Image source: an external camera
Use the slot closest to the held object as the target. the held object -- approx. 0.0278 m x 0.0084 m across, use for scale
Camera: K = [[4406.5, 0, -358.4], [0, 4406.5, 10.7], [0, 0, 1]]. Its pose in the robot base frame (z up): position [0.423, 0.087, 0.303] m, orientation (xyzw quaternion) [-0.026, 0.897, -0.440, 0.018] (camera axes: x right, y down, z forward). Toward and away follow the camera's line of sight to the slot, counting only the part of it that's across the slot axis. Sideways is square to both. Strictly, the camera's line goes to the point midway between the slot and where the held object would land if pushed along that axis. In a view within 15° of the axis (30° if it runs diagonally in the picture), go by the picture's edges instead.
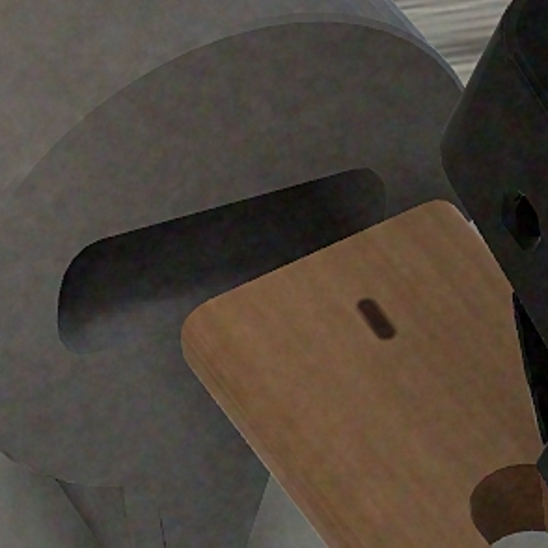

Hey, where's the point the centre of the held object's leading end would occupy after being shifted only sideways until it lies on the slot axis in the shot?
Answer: [268, 320]
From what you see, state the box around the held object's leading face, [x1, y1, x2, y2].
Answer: [181, 202, 458, 367]
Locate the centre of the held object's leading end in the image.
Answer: [321, 284]
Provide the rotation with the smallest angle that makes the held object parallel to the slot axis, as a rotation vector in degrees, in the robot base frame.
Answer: [-1, 0, 0]
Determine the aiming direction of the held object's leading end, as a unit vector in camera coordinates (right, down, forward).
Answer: [-0.37, -0.55, 0.75]
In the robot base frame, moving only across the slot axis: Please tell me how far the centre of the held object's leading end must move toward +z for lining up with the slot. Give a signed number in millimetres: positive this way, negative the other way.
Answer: -2.5
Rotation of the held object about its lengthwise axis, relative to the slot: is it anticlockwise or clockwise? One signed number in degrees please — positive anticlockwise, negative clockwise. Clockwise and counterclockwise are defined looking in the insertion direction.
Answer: 11.3
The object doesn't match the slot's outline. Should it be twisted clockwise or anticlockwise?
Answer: clockwise
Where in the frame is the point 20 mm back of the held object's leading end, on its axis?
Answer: [435, 425]
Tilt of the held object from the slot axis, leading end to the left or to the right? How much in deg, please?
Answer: Left, 0.6°
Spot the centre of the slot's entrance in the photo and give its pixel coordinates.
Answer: [223, 261]
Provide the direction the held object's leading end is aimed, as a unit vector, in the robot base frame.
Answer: [0.43, -0.90, -0.02]
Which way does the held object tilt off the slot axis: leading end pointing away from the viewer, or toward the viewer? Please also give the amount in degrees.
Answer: Away, 0.8°
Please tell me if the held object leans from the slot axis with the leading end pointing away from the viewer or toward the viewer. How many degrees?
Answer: Away, 0.8°
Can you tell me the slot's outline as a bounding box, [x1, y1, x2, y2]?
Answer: [57, 169, 385, 353]
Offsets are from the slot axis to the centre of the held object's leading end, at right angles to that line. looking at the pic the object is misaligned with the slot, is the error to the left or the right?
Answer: to the right
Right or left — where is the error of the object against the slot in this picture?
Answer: Right
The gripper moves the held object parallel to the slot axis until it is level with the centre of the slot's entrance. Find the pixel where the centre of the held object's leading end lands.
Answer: [274, 226]
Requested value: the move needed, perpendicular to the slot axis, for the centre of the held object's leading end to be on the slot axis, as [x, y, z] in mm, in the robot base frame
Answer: [4.5, 2.1, -2.5]
